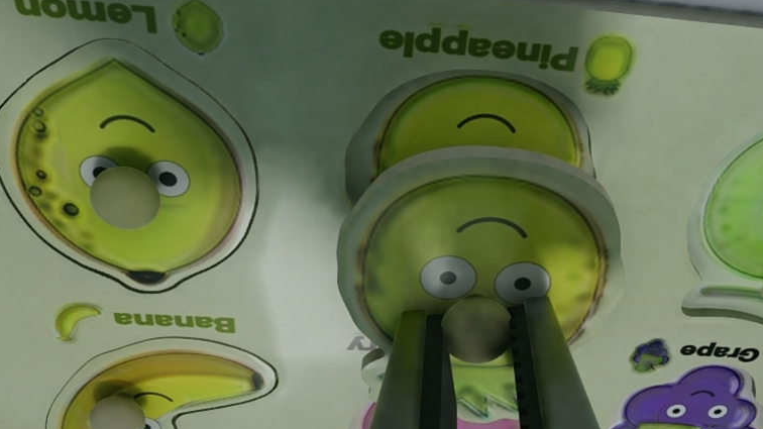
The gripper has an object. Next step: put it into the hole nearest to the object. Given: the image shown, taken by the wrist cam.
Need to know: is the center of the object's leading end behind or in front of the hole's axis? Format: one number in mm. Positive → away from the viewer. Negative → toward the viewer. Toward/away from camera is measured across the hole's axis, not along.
-2.3
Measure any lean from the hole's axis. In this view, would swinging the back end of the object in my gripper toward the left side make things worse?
Yes
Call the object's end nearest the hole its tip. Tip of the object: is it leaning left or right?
Right.
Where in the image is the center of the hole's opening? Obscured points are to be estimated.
[466, 214]
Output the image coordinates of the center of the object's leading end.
[477, 297]
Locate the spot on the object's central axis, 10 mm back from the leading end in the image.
[480, 335]
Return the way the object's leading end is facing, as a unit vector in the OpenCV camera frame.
[-0.01, -0.68, 0.73]
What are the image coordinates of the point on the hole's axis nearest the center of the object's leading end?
[477, 306]
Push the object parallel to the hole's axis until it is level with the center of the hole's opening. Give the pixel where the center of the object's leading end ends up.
[466, 205]
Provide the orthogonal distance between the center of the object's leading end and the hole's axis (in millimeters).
2.3
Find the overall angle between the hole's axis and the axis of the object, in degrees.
2.7
